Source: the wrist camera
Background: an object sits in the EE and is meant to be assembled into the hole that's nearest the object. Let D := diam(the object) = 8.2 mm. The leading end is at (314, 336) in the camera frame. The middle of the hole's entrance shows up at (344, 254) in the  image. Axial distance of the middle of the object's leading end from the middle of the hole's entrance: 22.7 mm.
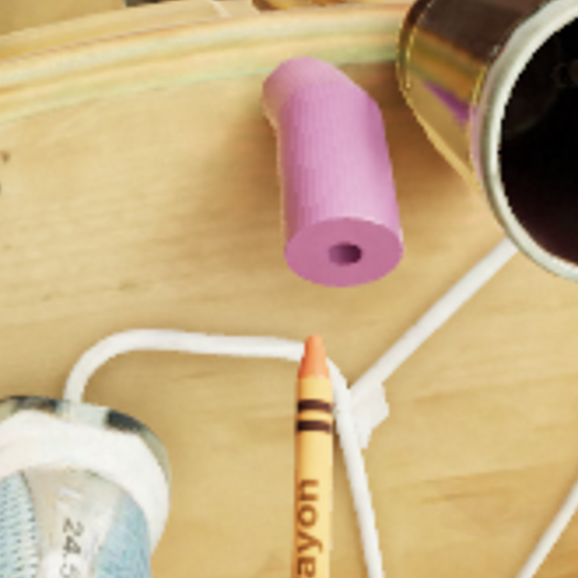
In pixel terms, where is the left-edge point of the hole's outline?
(325, 255)
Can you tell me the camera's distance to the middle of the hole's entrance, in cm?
19.8 cm
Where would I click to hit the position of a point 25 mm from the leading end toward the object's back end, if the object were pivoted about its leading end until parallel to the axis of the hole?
(319, 434)
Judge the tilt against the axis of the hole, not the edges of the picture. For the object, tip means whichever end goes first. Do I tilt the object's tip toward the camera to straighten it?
No.
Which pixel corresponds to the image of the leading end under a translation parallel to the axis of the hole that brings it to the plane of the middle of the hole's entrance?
(308, 258)
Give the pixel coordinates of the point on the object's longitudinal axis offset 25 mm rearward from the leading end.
(313, 441)
